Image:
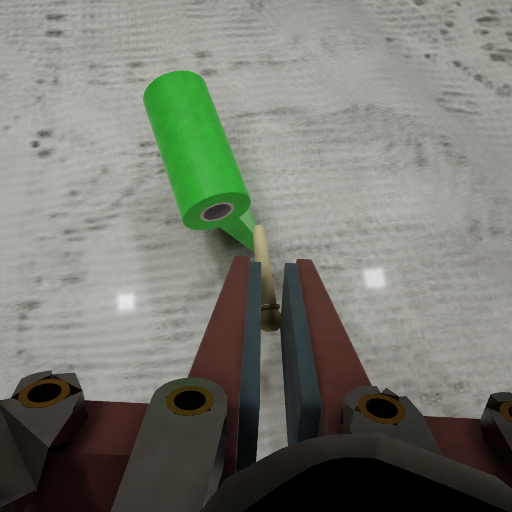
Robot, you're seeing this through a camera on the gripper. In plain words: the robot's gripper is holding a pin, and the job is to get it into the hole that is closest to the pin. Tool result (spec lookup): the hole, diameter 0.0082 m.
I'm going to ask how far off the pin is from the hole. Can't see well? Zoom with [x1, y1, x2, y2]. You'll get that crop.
[170, 190, 340, 360]
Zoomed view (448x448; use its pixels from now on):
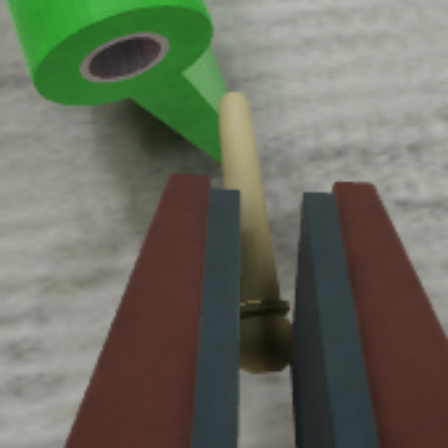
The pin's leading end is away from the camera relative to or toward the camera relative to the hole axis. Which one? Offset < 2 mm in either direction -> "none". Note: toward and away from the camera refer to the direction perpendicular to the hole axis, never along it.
Away
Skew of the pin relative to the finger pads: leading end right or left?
Left
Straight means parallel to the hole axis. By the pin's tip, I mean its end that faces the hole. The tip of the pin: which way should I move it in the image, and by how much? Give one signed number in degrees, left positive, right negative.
13°
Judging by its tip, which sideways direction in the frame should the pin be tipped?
Left
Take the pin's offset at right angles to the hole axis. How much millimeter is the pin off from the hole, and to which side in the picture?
9.4 mm to the right
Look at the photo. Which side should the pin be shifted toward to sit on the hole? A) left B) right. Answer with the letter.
A
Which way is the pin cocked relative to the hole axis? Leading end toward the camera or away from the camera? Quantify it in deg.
6° toward
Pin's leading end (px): (232, 95)
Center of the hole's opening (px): (124, 58)
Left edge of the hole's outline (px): (88, 71)
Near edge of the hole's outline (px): (117, 42)
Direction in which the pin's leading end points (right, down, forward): [-0.12, -0.97, 0.23]
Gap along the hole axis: 6.4 mm
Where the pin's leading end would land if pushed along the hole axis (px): (212, 45)
